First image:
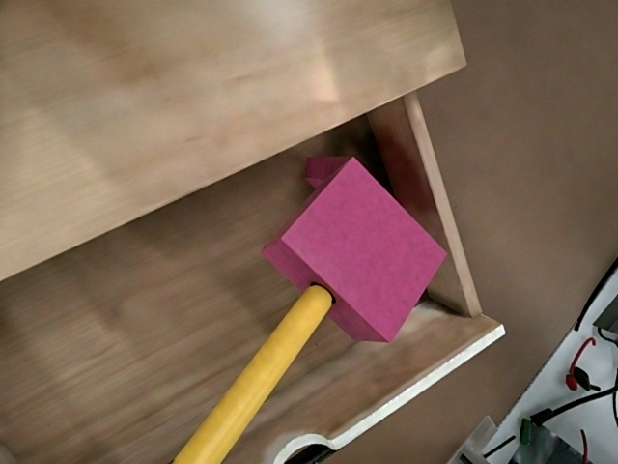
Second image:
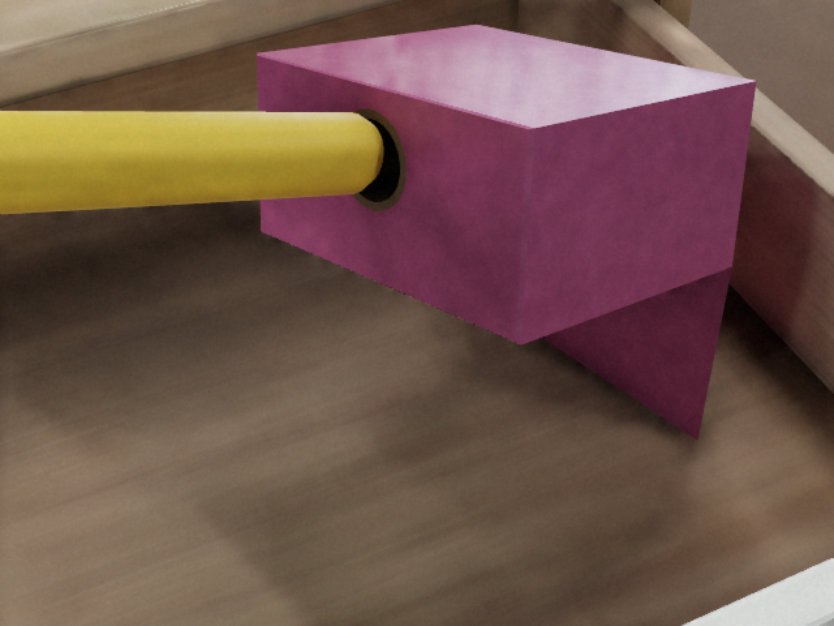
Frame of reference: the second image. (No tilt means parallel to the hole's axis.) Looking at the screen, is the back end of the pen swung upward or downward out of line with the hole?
upward

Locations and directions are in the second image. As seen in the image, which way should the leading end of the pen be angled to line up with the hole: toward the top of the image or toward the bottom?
top

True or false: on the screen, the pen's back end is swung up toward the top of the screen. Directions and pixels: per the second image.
True

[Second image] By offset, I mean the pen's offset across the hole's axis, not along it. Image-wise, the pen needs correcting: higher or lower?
Lower

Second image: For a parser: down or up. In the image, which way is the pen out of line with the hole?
up

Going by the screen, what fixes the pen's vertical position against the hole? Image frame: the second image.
Bring it lower

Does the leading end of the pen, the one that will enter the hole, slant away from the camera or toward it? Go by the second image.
away

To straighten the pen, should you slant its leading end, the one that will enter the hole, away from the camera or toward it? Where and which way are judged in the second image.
toward
